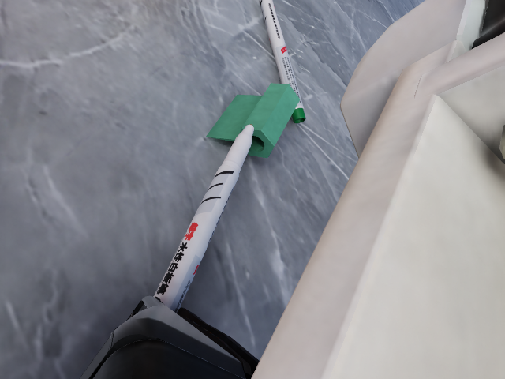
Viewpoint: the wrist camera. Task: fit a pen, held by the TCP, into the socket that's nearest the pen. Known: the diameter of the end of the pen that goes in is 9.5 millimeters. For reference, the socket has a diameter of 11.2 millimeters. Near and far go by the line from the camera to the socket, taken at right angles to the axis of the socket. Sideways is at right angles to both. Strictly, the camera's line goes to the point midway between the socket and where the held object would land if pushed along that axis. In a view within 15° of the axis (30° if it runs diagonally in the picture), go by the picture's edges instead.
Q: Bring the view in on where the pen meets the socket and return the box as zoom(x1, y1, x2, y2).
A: zoom(180, 60, 310, 190)
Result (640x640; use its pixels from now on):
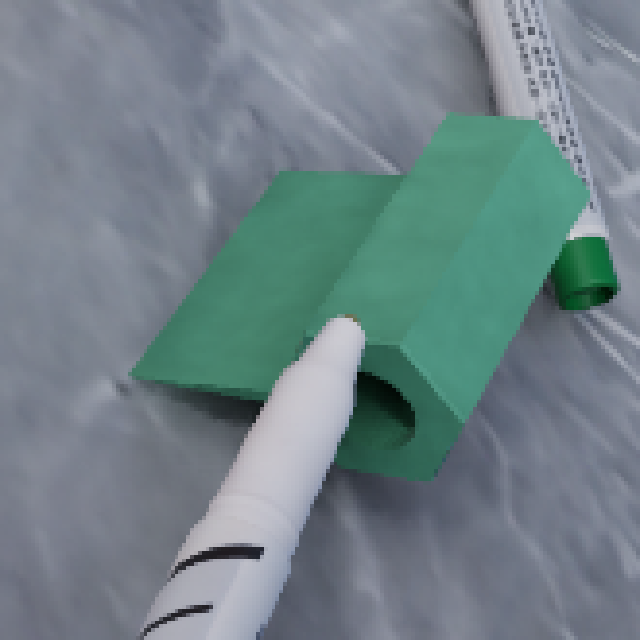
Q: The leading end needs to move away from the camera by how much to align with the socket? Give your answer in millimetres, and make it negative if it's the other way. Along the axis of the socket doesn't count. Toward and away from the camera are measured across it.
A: 11.6
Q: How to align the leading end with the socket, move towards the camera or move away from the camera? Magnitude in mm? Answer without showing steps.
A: 11.6 mm away
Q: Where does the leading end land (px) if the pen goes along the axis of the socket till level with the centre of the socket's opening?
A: (354, 314)
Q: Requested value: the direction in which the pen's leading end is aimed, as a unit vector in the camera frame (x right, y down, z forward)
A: [0.32, -0.77, 0.55]
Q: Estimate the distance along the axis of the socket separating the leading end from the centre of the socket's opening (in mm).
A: 0.4
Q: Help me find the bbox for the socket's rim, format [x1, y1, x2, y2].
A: [322, 370, 416, 449]
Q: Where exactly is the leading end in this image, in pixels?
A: (353, 317)
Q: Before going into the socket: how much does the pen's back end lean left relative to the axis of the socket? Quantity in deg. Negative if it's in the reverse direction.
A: -5.1
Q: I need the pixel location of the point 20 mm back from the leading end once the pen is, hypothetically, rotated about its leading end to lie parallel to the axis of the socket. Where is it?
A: (269, 447)
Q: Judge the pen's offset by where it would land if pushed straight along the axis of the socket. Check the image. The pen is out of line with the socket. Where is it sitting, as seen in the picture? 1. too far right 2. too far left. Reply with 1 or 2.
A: 2
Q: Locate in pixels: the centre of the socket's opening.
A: (368, 410)
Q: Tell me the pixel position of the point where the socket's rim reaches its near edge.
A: (387, 381)
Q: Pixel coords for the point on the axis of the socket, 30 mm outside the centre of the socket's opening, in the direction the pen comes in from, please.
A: (248, 610)
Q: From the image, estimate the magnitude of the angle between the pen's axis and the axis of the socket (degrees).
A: 5.2
